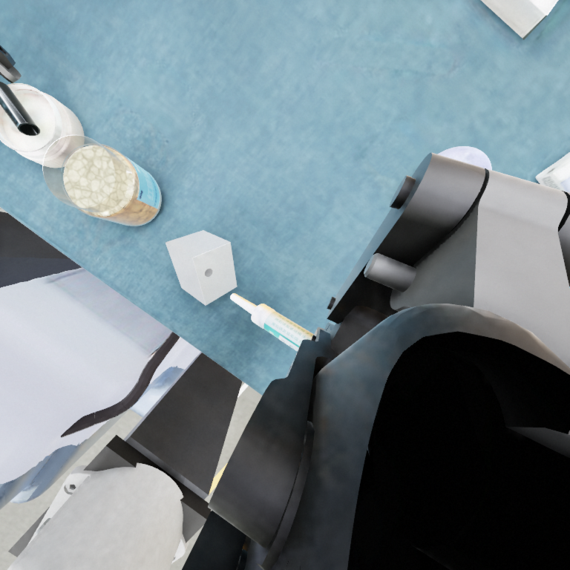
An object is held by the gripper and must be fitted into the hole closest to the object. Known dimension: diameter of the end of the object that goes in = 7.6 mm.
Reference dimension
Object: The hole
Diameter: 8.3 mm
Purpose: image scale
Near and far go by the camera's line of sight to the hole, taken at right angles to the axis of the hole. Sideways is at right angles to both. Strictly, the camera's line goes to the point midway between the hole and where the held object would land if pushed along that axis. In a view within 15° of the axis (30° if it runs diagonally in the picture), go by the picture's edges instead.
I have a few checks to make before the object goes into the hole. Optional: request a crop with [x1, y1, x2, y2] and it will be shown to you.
[180, 250, 280, 350]
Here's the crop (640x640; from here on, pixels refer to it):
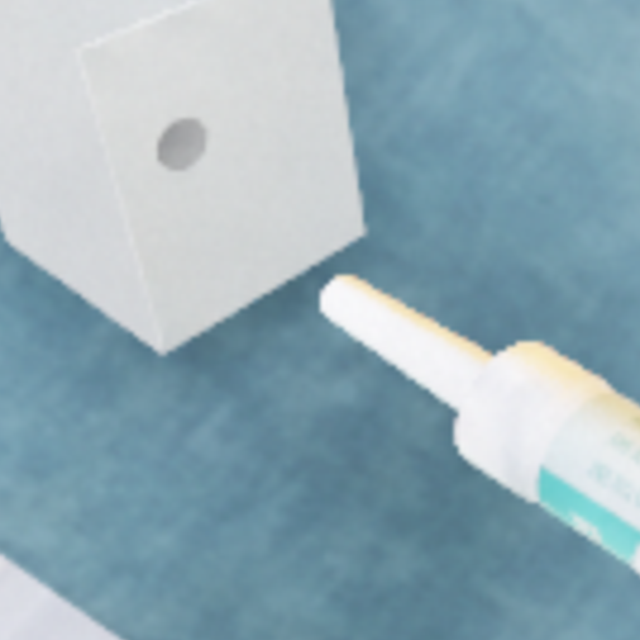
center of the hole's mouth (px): (182, 144)
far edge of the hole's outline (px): (201, 156)
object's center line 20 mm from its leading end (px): (445, 363)
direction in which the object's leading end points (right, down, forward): [-0.78, -0.39, 0.50]
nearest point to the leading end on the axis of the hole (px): (362, 250)
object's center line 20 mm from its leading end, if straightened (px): (446, 363)
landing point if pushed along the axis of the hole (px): (160, 185)
